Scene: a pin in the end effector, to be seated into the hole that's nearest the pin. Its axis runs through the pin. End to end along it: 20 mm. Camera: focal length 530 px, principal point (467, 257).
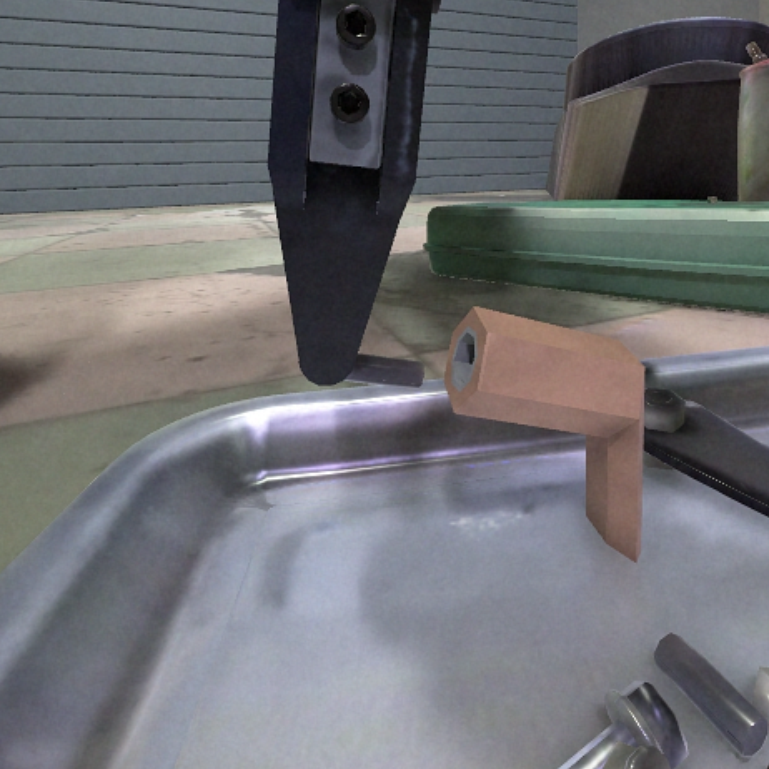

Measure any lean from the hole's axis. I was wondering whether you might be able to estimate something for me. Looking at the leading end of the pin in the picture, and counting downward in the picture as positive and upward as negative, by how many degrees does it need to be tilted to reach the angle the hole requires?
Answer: +3°
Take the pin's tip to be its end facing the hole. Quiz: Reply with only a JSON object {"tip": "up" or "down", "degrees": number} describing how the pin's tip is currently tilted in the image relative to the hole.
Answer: {"tip": "up", "degrees": 3}
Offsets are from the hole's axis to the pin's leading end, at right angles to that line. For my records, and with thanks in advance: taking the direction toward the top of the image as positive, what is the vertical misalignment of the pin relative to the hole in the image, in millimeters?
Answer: -4 mm
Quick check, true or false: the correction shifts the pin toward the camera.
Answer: True
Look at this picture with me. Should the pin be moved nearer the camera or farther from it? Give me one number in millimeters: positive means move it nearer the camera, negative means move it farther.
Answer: +2 mm
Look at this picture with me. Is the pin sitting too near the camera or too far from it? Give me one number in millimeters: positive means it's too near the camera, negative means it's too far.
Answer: -2 mm
